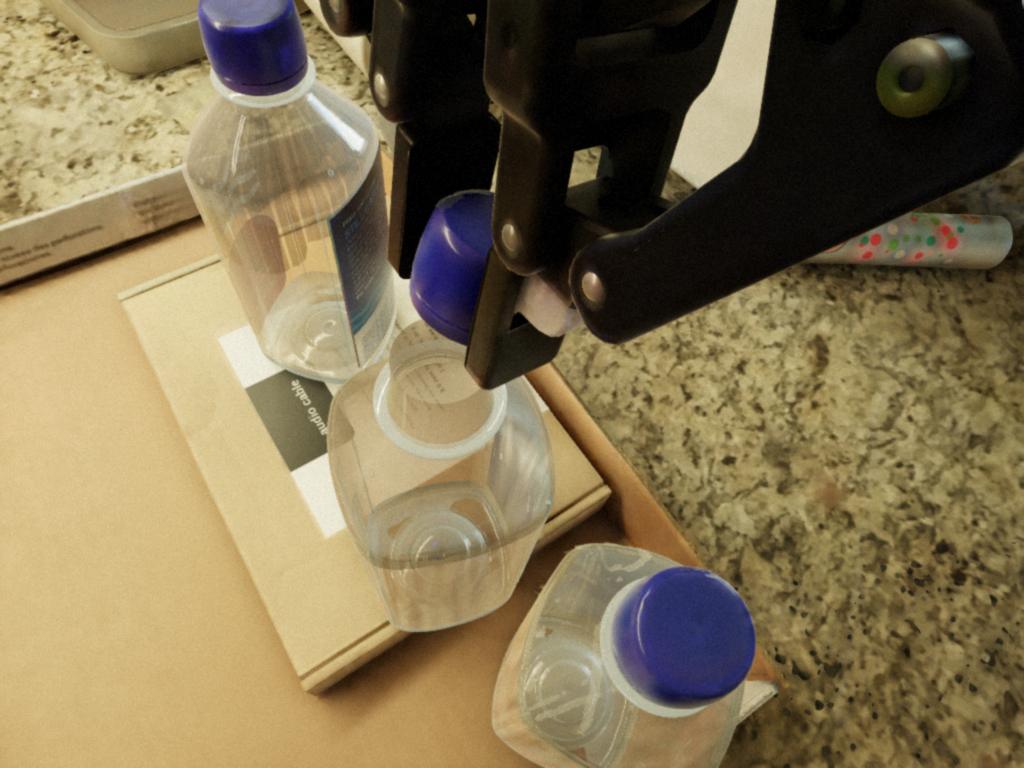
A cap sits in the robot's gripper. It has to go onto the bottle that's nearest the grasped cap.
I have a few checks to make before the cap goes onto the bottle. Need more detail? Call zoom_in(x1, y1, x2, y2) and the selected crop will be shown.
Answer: zoom_in(330, 210, 610, 490)
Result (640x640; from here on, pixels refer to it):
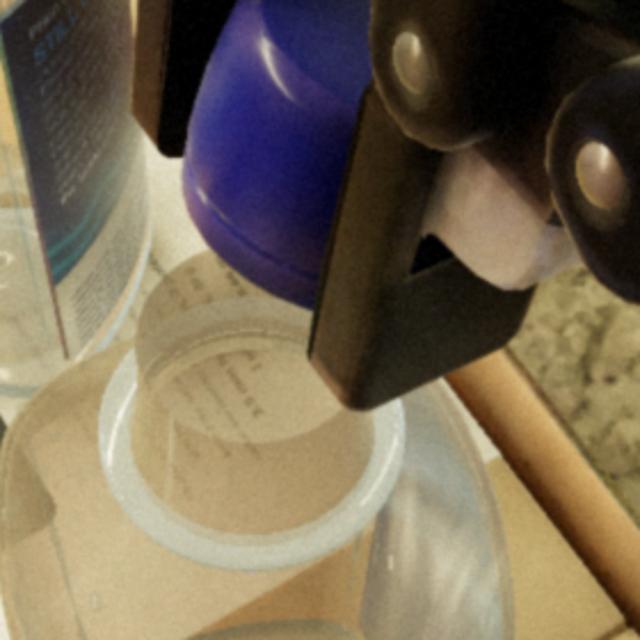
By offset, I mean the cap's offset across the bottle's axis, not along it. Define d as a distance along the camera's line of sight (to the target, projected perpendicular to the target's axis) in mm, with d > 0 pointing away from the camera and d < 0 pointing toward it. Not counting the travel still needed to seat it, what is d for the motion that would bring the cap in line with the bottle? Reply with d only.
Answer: -11.5
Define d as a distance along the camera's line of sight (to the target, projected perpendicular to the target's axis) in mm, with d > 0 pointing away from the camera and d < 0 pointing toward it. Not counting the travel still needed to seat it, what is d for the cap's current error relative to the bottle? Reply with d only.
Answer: 11.5
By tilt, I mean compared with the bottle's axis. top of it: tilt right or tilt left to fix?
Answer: left
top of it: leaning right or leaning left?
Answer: right
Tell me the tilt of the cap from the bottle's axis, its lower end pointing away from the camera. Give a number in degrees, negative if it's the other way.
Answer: -14
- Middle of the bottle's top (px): [253, 339]
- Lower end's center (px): [324, 216]
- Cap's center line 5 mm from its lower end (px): [339, 178]
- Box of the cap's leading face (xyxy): [178, 119, 463, 324]
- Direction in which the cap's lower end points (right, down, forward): [-0.33, 0.65, 0.68]
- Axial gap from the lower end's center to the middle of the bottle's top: 5.1 mm
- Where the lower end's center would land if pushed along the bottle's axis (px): [322, 245]
